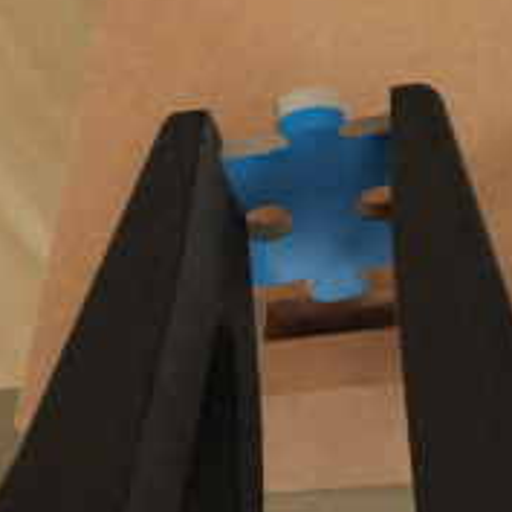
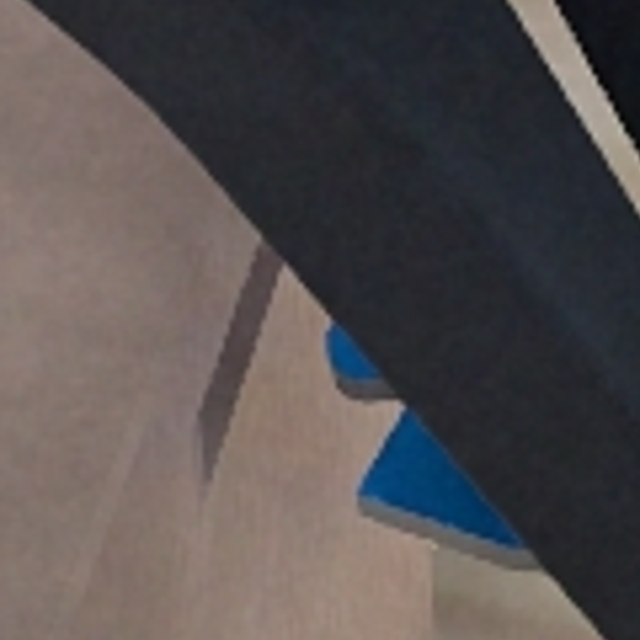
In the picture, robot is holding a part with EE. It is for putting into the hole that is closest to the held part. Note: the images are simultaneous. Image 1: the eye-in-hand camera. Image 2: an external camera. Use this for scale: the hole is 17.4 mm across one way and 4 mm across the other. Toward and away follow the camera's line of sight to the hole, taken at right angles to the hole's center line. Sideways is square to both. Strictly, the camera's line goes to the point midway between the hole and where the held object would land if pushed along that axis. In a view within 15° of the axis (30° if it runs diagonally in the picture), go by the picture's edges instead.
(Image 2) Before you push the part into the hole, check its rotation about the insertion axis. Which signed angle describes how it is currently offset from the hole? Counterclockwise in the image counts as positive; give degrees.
+13°

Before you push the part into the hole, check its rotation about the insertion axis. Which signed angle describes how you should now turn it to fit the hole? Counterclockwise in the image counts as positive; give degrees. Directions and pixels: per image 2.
-13°

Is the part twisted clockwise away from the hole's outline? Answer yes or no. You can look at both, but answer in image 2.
No

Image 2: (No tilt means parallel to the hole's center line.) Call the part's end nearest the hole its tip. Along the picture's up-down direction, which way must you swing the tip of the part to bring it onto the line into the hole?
Downward

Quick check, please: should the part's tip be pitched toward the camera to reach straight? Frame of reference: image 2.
Yes

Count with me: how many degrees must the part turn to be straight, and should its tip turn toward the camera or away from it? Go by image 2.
13 degrees, toward the camera.

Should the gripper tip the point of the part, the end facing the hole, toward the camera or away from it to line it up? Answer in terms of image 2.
Toward the camera
